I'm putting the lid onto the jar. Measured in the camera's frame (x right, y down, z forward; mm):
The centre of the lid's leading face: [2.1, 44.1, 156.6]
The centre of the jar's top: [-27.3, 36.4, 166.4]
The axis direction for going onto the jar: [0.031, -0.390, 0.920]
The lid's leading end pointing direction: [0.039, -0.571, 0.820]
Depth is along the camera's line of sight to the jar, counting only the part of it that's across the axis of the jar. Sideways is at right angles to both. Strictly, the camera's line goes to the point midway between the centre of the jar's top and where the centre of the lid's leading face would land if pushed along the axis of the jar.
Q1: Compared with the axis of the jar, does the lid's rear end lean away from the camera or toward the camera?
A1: away

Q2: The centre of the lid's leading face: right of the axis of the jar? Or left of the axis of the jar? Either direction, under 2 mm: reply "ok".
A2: right

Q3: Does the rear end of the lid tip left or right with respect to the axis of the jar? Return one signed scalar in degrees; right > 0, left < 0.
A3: 1
